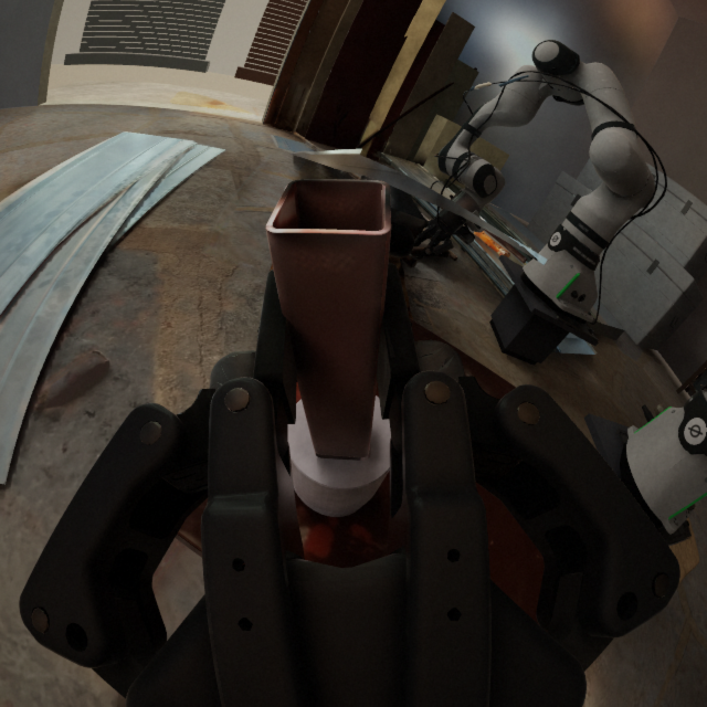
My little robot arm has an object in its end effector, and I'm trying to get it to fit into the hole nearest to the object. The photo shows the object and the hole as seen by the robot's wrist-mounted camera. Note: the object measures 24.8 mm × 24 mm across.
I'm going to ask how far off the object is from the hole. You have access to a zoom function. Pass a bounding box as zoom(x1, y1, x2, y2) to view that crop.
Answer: zoom(260, 260, 470, 470)
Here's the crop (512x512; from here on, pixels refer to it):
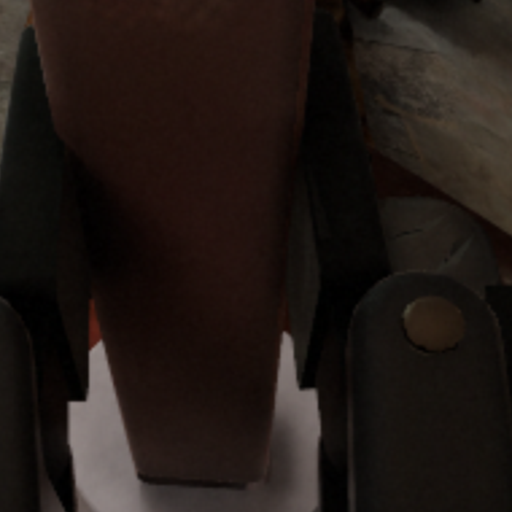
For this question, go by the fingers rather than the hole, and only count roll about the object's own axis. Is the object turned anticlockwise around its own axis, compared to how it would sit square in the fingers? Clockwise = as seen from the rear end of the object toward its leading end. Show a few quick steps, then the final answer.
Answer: Across its leading end, its midline runs from (139,412) to (270,421)
Square in the fingers, that would run from (139,420) to (270,413)
So it's rolled about 8° clockwise
Final answer: No
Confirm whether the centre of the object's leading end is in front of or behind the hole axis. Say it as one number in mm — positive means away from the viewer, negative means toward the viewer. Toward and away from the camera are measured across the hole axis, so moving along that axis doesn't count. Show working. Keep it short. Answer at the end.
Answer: Leading end at (204,417), hole at (204,423)
Gap along the axis ≈ 2.4 mm
Pushed straight in, it lands at (203,423)
Its miss has a component of 0.2 px away from the viewer
Scale that way ≈ 4.85 px/mm
Offset = 0.2 / 4.85 = 0.0 mm
Final answer: 0.0
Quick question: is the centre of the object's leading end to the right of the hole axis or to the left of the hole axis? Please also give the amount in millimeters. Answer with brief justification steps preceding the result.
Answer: Leading end at (204,417), hole at (204,423)
Gap along the axis ≈ 2.4 mm
Pushed straight in, it lands at (203,423)
Its miss has a component of 0.7 px to the left
Scale that way ≈ 5.41 px/mm
Offset = 0.7 / 5.41 = 0.1 mm
Final answer: 0.1 mm left
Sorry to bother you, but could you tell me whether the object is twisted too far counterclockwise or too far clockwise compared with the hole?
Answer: Clockwise
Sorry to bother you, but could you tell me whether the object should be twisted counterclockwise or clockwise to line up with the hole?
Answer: Counterclockwise
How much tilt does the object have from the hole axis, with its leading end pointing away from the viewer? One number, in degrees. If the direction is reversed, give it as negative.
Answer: 1
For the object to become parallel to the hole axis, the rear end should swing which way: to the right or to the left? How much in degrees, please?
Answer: 6° right
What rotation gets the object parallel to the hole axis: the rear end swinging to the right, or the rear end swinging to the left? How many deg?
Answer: 6° right
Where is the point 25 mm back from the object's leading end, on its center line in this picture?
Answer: (201,349)
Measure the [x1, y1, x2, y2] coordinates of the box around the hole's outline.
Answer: [132, 358, 271, 490]
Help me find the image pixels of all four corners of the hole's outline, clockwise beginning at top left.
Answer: (142,358), (269,367), (271,490), (132,483)
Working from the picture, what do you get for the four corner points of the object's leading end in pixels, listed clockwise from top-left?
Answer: (147,354), (273,362), (266,484), (131,474)
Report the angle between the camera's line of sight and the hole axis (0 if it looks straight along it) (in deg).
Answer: 25
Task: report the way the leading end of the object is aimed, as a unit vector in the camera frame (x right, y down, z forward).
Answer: [0.00, 0.61, 0.79]
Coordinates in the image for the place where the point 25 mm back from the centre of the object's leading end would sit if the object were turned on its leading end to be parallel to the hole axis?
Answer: (217,350)
